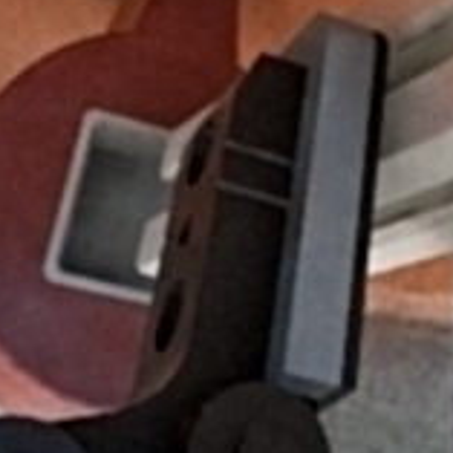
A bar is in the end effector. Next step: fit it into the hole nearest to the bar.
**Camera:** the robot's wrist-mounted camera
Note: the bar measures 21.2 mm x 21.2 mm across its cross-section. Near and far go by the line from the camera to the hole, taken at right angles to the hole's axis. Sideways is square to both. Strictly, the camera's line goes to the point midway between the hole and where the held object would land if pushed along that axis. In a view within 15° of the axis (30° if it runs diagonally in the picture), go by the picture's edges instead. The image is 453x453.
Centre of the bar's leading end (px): [221, 216]
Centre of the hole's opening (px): [148, 211]
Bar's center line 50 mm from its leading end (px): [364, 149]
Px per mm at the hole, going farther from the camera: 6.6
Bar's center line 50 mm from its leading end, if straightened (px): [369, 139]
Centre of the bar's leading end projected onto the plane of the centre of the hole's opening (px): [210, 221]
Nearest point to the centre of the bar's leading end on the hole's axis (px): [158, 205]

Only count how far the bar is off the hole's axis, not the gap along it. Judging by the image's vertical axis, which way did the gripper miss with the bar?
Down

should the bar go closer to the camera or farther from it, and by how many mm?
closer to the camera, 8 mm

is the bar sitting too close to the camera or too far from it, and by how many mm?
too far from the camera, 8 mm

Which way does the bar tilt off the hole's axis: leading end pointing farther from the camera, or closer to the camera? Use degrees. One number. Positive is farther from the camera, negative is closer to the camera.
1
